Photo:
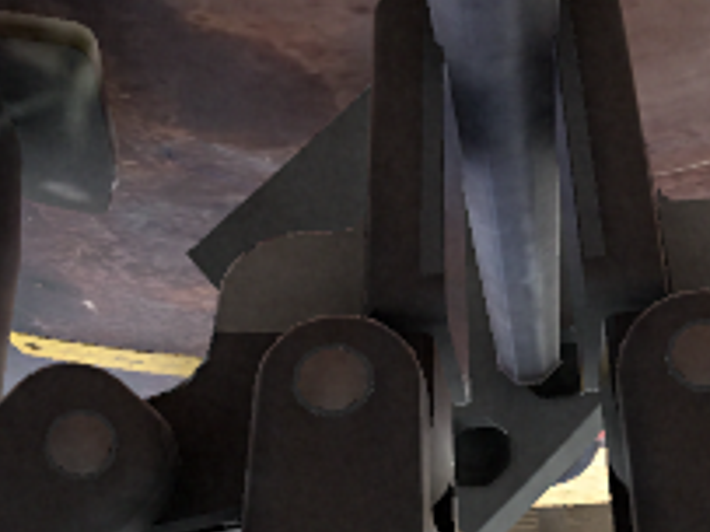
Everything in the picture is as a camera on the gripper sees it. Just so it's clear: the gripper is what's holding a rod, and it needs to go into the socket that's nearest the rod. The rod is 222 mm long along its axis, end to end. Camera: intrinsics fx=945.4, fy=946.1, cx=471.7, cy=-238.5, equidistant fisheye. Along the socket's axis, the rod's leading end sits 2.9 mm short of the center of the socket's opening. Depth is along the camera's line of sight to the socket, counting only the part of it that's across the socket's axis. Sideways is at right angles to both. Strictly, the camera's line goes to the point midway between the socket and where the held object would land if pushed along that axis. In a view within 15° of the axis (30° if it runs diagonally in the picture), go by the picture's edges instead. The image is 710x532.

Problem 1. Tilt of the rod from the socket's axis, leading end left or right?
left

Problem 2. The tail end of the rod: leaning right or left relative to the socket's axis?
right

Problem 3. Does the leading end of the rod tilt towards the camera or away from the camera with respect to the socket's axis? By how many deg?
away, 4°

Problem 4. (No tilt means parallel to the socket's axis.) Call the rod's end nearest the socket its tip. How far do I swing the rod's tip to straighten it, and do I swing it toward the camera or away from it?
4°, toward the camera

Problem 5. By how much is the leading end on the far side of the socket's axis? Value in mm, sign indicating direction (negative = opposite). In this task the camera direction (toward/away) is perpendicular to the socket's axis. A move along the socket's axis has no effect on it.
3.2

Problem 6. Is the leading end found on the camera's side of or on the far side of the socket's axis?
far side

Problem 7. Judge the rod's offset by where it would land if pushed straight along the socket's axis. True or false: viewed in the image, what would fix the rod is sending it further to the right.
True

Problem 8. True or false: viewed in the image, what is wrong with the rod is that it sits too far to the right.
False
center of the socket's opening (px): [555, 363]
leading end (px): [528, 357]
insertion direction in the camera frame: [0.21, 0.76, 0.61]
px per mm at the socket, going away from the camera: 4.5
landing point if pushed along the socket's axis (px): [530, 361]
